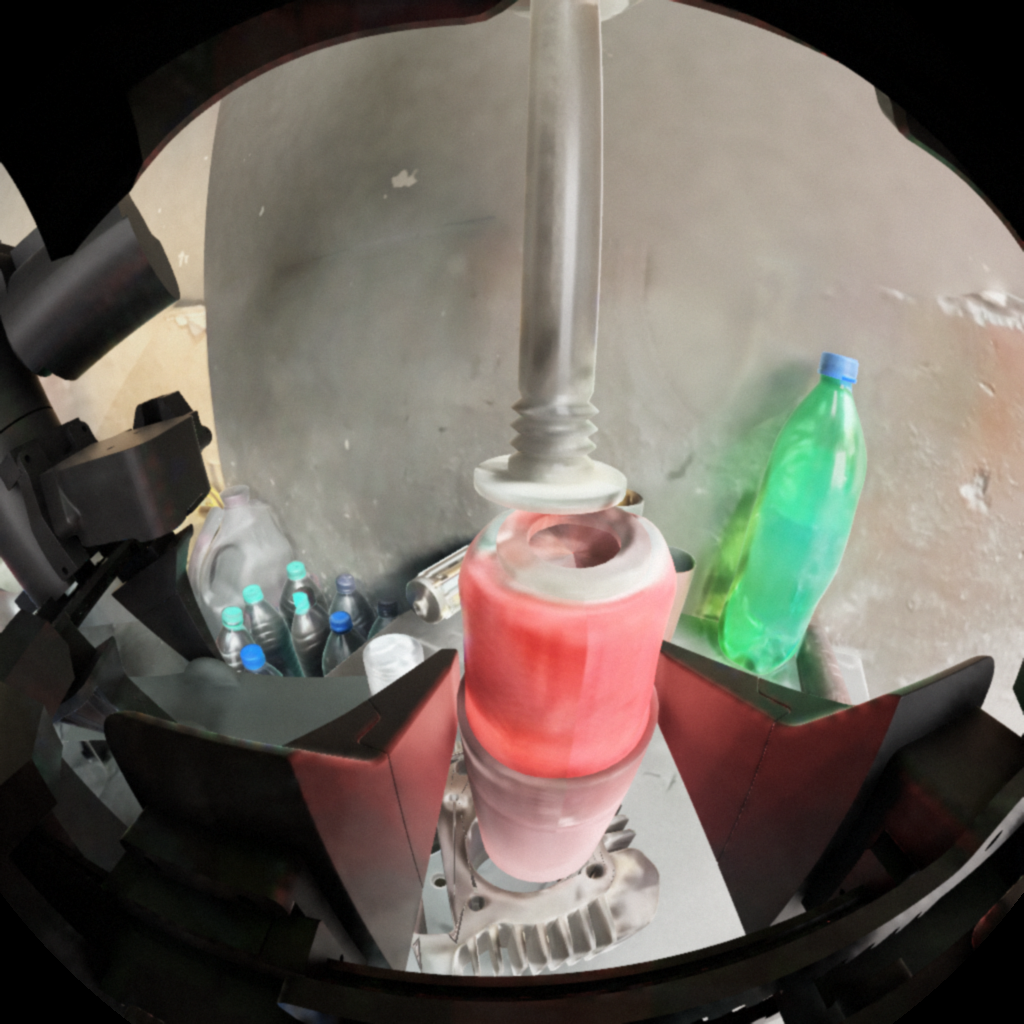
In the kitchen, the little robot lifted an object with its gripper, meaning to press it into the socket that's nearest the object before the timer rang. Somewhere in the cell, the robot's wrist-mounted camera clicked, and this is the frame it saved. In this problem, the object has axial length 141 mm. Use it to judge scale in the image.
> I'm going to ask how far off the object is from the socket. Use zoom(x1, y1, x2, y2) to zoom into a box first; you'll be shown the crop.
zoom(230, 390, 850, 1010)
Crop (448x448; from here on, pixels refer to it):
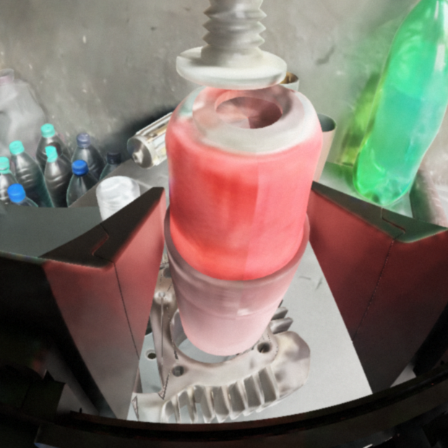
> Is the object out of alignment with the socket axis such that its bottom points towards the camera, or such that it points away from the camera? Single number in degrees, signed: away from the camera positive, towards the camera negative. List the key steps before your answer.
If it were straight, the object would be seen about 25° from end-on
It's seen about 19° from end-on
Its top leans 25 - 19 = 6° towards the camera, so its bottom points away from the camera
Answer: 6
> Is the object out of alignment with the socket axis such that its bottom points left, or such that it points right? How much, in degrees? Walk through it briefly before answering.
Bottom at (223, 317)
50 mm back along its center line: (229, 281)
If it were straight, that would be at (234, 272)
The difference has a component of 3.0 px left
At about 2.32 px/mm, that's 3.0 / 2.32 = 1.3 mm
Its top leans asin(1.3 / 50) = 1° that way, so its bottom points right
Answer: 1 degree right
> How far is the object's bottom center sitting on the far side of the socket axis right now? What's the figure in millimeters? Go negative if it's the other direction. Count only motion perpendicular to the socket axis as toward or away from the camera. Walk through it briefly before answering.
Bottom at (223, 317), socket at (211, 327)
Gap along the axis ≈ 18.1 mm
Pushed straight in, it lands at (221, 329)
Its miss has a component of 0.4 px towards the camera
Scale that way ≈ 1.43 px/mm
Offset = 0.4 / 1.43 = 0.3 mm
Answer: -0.3
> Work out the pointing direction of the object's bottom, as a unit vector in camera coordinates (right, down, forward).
[0.00, 0.87, 0.50]
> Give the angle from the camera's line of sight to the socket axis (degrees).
23
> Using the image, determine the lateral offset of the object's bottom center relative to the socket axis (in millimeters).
5.7
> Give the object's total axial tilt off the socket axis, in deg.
6
